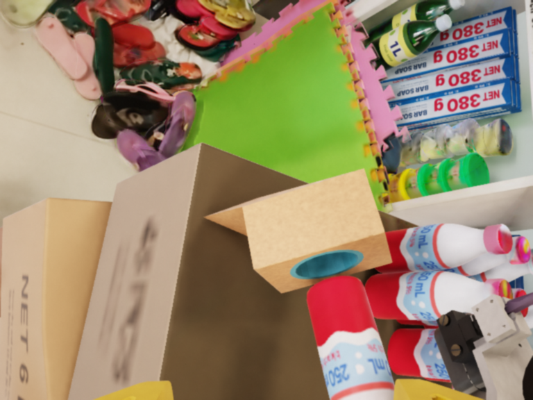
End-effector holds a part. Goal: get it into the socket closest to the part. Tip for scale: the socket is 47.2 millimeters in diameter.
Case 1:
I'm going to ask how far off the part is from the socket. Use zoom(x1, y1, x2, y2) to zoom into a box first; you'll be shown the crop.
zoom(160, 150, 410, 400)
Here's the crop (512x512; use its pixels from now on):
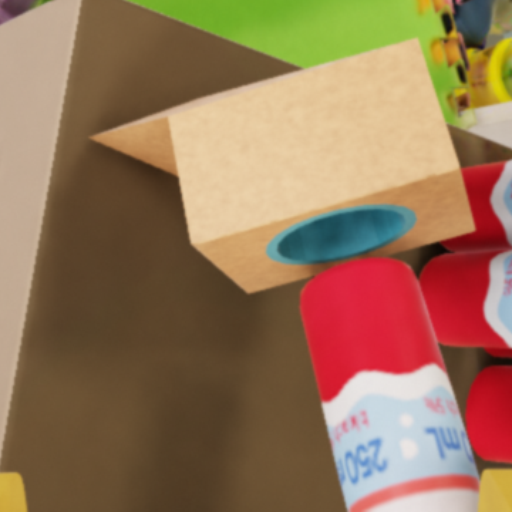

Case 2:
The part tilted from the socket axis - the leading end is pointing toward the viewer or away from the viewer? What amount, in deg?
9° away

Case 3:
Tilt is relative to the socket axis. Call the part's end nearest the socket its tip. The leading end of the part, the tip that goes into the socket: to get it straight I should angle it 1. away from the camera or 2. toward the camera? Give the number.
2

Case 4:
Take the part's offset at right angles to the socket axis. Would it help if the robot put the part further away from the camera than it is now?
No

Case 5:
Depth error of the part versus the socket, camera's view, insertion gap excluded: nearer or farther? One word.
farther

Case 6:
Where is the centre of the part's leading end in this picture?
(355, 282)

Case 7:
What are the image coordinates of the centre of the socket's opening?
(341, 236)

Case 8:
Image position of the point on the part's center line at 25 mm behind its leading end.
(371, 343)

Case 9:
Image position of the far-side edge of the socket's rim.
(346, 255)

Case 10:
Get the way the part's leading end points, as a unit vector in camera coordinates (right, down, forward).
[-0.16, -0.79, 0.60]

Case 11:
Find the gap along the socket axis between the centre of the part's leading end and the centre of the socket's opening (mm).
9.7

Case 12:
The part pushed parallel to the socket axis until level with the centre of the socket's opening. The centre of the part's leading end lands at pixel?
(349, 259)
